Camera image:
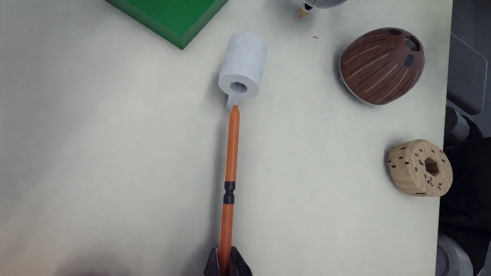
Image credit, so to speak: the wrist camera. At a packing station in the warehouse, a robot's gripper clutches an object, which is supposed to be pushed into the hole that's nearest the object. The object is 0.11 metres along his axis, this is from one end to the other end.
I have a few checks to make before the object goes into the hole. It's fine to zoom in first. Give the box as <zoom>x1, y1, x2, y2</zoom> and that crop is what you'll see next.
<zoom>180, 40, 280, 140</zoom>
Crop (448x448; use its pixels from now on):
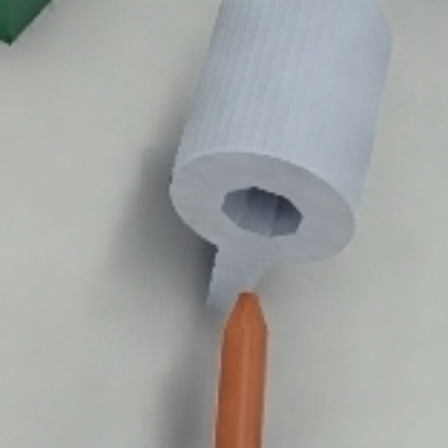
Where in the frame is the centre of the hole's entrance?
(262,213)
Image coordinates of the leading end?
(248,294)
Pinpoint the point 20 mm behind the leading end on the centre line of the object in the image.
(238,428)
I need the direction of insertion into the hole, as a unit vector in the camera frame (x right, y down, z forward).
[0.20, -0.93, 0.32]
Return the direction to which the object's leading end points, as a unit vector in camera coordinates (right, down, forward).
[0.06, -0.98, 0.20]
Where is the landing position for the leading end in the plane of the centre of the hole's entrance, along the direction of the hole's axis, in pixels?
(262,237)
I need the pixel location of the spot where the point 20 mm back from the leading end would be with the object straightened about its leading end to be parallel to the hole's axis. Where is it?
(217,420)
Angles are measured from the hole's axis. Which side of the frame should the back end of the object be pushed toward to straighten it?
Left
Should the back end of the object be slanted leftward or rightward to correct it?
It should be slanted leftward.
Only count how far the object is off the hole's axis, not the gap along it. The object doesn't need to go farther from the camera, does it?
No, it doesn't.
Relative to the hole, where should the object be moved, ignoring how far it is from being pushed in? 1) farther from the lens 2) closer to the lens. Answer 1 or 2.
2
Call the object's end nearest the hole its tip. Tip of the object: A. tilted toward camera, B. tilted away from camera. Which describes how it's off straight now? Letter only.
A
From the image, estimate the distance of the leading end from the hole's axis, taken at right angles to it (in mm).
6.4 mm
